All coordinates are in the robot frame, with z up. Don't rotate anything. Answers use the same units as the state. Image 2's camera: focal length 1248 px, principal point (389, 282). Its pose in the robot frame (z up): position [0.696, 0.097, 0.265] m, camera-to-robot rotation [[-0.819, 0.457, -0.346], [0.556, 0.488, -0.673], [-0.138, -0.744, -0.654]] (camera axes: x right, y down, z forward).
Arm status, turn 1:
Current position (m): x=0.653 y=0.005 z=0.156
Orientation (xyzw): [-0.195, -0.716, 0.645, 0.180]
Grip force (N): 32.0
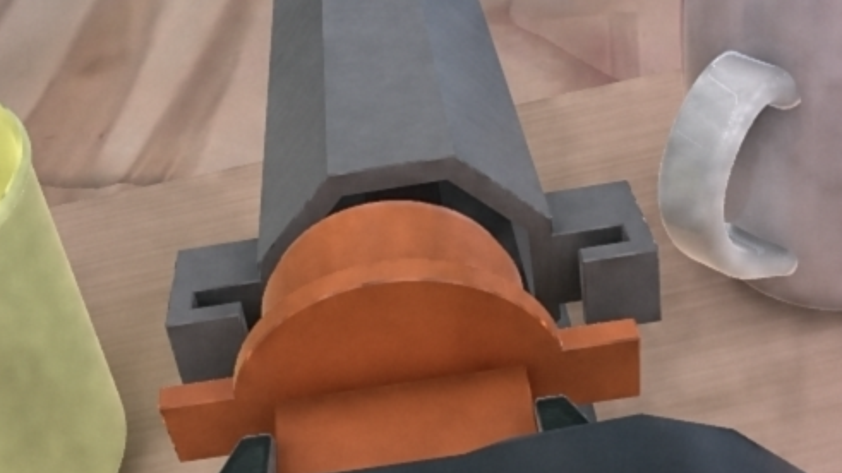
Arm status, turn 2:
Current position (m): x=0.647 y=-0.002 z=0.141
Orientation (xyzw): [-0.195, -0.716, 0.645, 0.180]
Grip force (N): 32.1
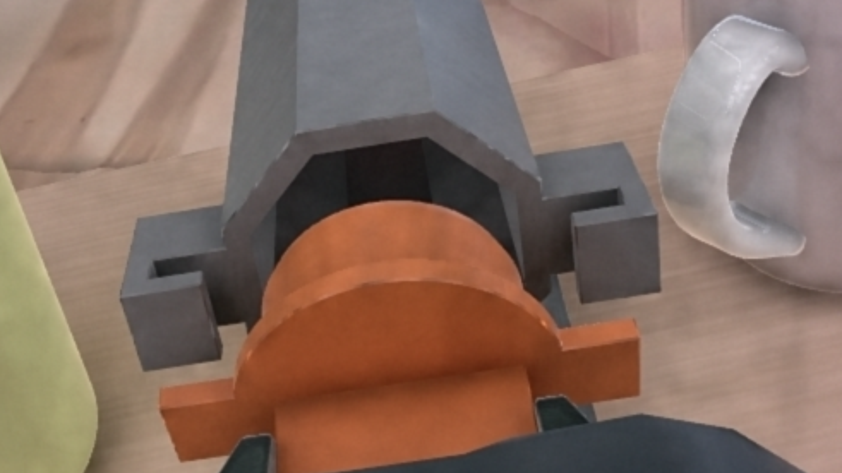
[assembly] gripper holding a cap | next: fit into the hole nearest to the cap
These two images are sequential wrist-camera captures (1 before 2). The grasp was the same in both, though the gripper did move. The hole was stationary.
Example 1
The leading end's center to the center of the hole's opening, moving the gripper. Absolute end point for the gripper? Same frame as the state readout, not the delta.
x=0.644 y=-0.006 z=0.142
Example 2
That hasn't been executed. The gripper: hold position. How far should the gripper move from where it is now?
x=0.000 y=0.000 z=0.000
